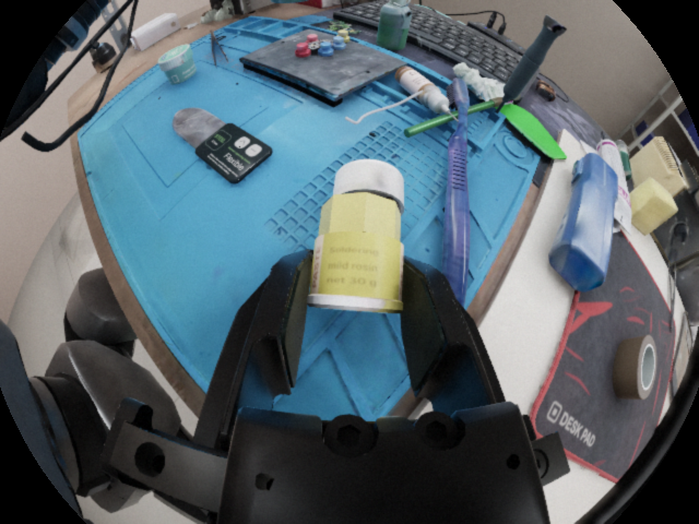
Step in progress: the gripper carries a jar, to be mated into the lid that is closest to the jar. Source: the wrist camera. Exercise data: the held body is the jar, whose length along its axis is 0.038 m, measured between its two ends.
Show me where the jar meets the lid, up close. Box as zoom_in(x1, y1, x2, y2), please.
zoom_in(140, 40, 440, 340)
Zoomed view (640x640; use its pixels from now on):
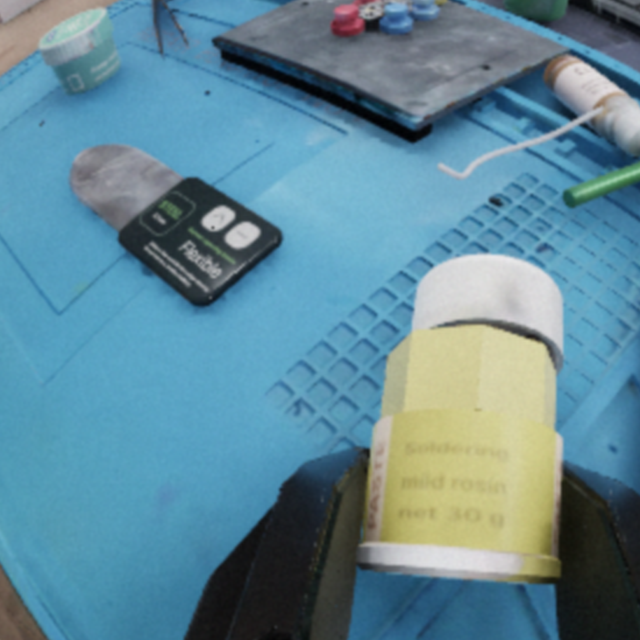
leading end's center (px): (472, 362)
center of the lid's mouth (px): (485, 361)
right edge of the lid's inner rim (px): (557, 366)
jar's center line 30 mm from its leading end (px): (460, 529)
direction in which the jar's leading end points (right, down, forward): [0.08, -0.98, 0.19]
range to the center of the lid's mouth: 12.2 cm
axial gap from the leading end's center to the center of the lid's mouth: 12 mm
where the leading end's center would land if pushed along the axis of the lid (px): (476, 309)
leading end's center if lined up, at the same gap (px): (483, 409)
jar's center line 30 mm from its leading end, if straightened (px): (461, 527)
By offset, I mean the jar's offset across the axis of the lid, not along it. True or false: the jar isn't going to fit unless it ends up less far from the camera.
False
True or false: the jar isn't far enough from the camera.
True
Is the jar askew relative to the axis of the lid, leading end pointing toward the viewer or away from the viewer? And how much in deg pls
toward, 6°
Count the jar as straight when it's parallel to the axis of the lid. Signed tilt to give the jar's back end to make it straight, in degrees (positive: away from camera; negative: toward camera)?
-6°
